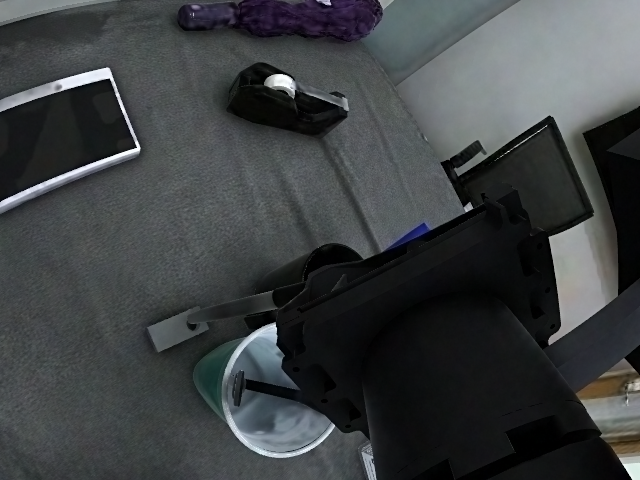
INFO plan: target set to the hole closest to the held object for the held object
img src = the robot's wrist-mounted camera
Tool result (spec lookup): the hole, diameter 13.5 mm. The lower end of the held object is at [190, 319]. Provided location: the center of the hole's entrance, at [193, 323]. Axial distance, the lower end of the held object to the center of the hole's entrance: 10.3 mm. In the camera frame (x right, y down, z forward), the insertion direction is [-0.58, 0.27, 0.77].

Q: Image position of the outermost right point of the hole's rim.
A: [200, 324]

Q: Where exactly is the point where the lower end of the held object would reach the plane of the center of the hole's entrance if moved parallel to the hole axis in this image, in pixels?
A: [187, 319]

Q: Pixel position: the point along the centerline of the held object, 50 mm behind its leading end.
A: [225, 309]

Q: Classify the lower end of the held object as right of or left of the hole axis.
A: left

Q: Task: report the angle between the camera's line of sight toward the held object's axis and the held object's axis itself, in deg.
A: 35°

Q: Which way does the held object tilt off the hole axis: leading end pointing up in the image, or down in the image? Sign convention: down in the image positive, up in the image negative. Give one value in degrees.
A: +7

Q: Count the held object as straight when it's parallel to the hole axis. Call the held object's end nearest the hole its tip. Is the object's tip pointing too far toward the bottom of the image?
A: Yes

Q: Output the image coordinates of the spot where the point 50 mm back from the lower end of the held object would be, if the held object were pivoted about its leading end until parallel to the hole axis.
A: [205, 315]

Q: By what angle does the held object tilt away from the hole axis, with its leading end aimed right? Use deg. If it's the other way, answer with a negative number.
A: -19

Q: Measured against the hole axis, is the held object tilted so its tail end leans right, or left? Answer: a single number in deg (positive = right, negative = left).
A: +19

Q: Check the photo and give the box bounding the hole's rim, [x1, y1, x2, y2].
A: [186, 316, 200, 330]

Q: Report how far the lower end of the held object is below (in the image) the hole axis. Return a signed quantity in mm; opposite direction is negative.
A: -2.8

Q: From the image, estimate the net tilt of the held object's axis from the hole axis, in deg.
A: 21°
